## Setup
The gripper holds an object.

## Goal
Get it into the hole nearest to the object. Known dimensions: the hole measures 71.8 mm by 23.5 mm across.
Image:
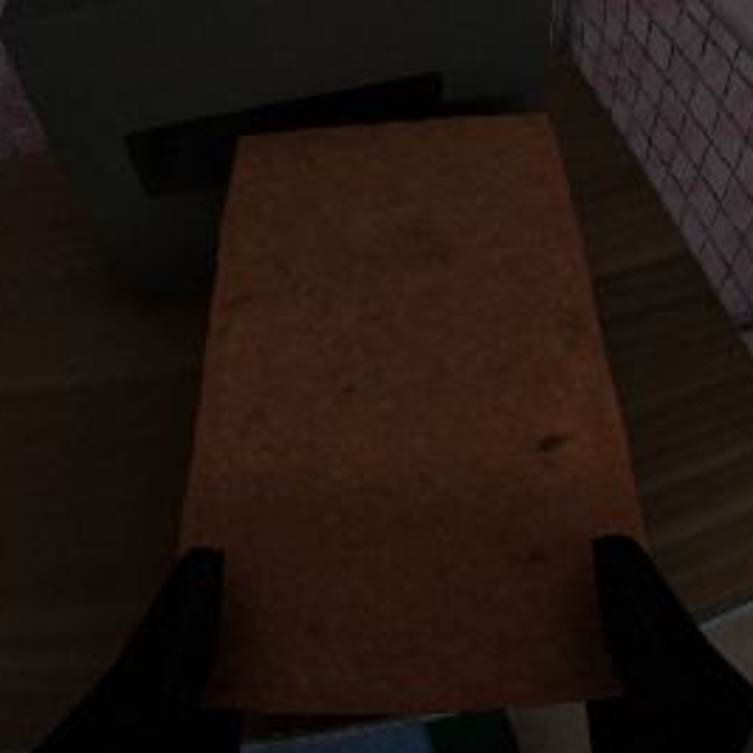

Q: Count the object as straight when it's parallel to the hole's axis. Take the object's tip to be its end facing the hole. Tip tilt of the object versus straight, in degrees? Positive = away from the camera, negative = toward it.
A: +2°
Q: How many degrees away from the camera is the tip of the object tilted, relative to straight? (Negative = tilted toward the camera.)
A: 2°
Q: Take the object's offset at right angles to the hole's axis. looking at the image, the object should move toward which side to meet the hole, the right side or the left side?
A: the left side
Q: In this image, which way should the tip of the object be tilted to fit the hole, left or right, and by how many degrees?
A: Left, 11 degrees
